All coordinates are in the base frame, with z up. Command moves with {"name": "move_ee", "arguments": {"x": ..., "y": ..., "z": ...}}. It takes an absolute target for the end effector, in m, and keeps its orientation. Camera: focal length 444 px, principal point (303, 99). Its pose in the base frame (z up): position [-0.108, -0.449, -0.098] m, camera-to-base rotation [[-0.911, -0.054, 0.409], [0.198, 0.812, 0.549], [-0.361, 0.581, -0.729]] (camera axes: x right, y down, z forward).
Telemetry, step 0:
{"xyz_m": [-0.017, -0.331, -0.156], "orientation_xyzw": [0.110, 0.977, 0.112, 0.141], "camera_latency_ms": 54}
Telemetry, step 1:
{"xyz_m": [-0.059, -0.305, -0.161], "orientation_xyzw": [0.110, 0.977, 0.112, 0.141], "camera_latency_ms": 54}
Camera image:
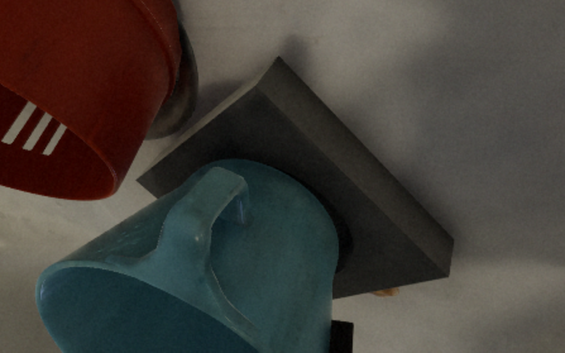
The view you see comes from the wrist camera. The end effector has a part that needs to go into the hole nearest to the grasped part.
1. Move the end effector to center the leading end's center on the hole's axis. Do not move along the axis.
{"name": "move_ee", "arguments": {"x": -0.060, "y": -0.299, "z": -0.161}}
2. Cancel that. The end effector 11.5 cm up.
{"name": "move_ee", "arguments": {"x": -0.059, "y": -0.305, "z": -0.046}}
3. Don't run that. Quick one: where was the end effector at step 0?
[-0.017, -0.331, -0.156]
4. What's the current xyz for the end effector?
[-0.059, -0.305, -0.161]
